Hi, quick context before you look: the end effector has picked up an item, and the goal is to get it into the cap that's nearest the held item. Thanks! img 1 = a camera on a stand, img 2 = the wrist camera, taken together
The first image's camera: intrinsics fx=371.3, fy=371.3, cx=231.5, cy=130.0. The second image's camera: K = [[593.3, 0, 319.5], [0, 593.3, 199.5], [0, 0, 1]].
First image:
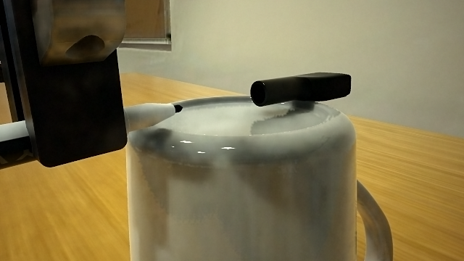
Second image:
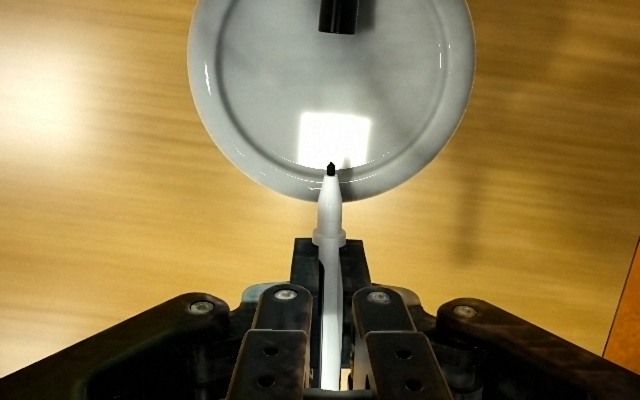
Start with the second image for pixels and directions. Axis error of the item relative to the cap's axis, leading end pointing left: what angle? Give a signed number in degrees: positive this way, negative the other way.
4
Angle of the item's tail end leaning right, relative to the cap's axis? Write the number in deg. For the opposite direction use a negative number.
4
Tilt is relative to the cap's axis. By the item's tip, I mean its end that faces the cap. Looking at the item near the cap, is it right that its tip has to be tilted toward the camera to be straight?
No
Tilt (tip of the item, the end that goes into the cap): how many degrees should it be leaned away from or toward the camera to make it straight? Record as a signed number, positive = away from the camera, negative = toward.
2°
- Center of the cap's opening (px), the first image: (258, 93)
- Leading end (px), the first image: (183, 107)
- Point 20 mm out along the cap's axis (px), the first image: (215, 101)
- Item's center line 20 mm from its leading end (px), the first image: (125, 119)
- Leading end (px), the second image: (331, 160)
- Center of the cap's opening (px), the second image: (336, 33)
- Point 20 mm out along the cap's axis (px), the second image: (329, 109)
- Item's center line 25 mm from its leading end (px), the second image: (328, 244)
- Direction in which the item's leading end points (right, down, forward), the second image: [0.02, -0.95, -0.32]
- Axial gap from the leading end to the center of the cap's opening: 34.1 mm
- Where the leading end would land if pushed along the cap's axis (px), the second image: (343, 33)
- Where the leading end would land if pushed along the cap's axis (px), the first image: (261, 94)
